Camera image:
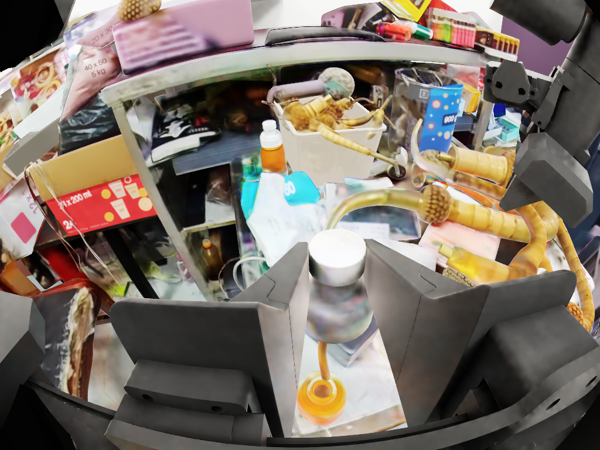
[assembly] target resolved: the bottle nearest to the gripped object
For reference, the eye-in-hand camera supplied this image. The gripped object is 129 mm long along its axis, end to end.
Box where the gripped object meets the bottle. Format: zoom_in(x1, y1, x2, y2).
zoom_in(280, 330, 380, 430)
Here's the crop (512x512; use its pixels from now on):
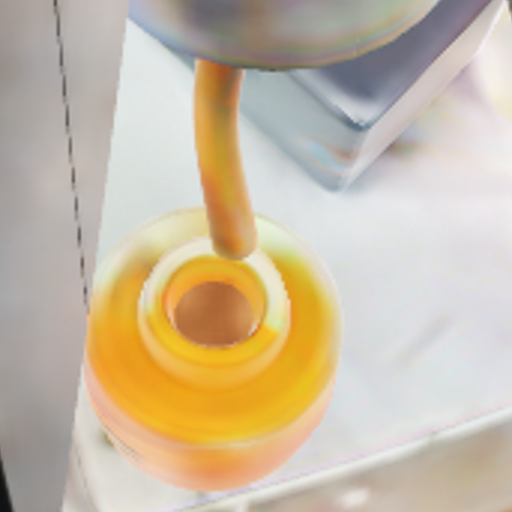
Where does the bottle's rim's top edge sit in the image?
(214, 252)
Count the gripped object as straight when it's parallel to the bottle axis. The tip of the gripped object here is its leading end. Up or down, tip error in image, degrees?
Down 8°
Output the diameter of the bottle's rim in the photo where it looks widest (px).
101 px
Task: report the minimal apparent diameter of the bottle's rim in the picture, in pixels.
92 px
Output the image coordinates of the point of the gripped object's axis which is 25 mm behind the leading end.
(239, 172)
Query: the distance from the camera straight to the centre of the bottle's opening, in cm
21.8 cm
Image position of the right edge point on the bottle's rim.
(266, 297)
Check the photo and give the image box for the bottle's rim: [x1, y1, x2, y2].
[165, 253, 266, 346]
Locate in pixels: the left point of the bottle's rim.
(164, 301)
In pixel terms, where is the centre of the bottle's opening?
(215, 299)
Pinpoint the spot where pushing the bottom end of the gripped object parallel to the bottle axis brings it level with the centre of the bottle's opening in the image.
(232, 252)
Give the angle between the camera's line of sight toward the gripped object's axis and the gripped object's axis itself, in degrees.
22 degrees
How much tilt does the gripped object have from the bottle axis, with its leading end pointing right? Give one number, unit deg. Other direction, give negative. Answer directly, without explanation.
0
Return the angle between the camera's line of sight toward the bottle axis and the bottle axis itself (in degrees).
11 degrees
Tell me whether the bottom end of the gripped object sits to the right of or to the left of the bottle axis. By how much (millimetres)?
right, 2.8 mm
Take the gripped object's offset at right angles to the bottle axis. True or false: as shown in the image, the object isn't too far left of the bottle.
True
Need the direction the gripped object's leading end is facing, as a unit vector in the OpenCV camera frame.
[0.05, 0.80, 0.60]
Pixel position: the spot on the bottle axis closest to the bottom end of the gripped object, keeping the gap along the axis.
(216, 291)
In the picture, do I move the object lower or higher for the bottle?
Move it lower in the picture.
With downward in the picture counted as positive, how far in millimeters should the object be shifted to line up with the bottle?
+7.4 mm
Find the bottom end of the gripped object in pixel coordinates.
(234, 242)
